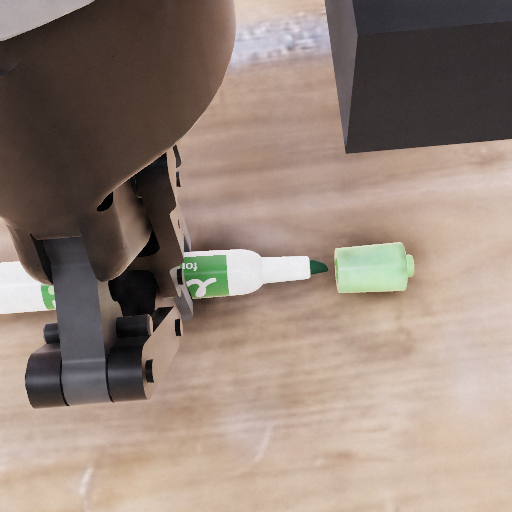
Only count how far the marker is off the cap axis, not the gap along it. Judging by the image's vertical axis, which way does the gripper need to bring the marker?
Down
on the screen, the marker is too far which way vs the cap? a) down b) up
b
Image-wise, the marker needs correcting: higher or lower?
Lower
